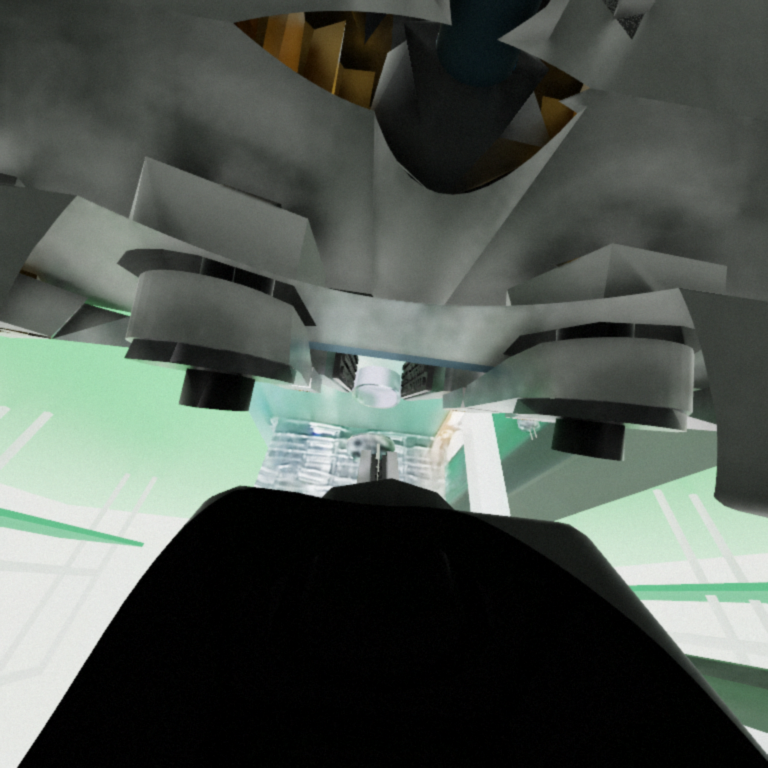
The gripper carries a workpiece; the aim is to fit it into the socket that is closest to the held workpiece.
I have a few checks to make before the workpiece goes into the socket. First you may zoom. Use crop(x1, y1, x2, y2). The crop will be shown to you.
crop(310, 340, 440, 470)
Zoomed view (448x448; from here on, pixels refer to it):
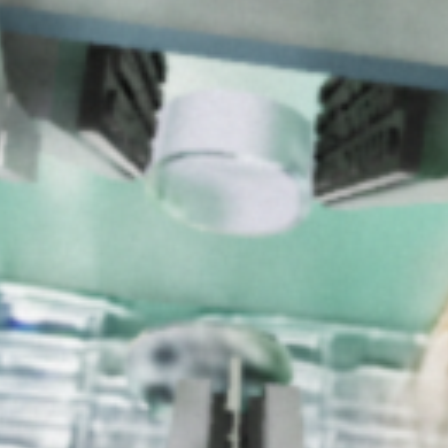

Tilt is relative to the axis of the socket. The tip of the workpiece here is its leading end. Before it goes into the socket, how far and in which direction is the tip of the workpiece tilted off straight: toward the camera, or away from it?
15° away from the camera

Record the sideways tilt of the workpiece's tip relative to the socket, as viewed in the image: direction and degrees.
Left, 3°

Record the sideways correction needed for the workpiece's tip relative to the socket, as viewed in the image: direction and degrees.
Right, 3°

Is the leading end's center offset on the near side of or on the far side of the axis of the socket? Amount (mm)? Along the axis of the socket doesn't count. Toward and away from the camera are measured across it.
2 mm to the far side

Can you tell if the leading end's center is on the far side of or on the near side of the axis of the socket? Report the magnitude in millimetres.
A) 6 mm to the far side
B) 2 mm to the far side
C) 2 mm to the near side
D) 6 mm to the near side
B

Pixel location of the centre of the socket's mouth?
(228, 195)

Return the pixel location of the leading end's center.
(208, 367)

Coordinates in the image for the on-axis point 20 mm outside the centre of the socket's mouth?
(215, 306)

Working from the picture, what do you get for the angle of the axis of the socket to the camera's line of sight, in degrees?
55

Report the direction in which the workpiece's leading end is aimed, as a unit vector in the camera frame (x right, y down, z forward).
[0.00, -0.62, 0.79]

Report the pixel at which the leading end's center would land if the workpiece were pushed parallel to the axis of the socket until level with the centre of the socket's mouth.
(229, 202)

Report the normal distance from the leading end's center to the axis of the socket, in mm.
2
